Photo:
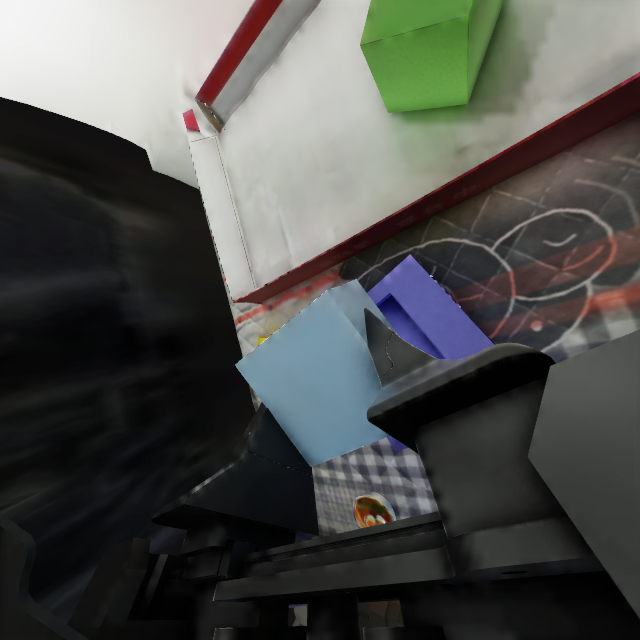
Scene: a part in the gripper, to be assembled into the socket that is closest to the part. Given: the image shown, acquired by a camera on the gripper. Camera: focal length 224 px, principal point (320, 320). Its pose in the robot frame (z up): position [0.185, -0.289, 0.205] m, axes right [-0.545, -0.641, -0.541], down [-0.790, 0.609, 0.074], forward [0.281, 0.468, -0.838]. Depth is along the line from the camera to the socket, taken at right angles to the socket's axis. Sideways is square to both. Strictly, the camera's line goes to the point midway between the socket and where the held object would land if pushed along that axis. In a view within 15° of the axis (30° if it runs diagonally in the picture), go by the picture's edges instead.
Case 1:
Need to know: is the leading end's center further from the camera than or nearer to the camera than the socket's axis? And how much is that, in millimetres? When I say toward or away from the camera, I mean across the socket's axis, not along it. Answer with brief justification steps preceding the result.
Leading end at (347, 343), socket at (384, 349)
Gap along the axis ≈ 42.7 mm
Pushed straight in, it lands at (370, 334)
Its miss has a component of 5.3 px further from the camera
Scale that way ≈ 1.18 px/mm
Offset = 5.3 / 1.18 = 4.5 mm
=> further, 4.5 mm

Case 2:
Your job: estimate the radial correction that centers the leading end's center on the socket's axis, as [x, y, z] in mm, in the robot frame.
[-15.4, -1.8, 0.0]

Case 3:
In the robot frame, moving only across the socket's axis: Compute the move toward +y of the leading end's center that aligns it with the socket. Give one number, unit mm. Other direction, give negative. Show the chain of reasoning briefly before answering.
Move toward the bottom of the picture ≈ 14.8 mm, along [-0.98, 0.18, 0.00]
Move further from the camera ≈ -4.5 mm, along [0.18, 0.98, 0.00]
y: 14.8 × 0.18 + -4.5 × 0.98 = -1.7 mm
=> -1.7

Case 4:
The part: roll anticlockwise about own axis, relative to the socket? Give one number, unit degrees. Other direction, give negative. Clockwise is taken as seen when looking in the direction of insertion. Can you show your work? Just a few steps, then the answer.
Across its leading end, its midline runs from (320, 306) to (375, 379)
Matched to the socket, that would run from (317, 309) to (378, 377)
So it's rolled about 5° clockwise
=> -5

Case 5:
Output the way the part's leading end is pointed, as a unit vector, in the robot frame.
[0.27, 0.07, -0.96]

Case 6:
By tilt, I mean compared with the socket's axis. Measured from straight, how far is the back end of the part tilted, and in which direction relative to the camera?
7°, toward the camera

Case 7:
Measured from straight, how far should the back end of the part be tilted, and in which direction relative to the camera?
7°, away from the camera

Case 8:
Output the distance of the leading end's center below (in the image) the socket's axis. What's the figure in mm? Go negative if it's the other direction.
-14.8

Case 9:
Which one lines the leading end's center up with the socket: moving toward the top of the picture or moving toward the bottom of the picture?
down

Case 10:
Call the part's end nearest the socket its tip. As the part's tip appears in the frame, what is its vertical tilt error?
Tip tilted up
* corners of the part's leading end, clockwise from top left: (290, 330), (356, 278), (416, 358), (340, 398)
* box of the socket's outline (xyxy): [334, 292, 448, 402]
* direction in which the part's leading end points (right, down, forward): [0.33, -0.24, 0.91]
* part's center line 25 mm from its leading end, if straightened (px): (328, 350)
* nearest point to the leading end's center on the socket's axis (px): (364, 361)
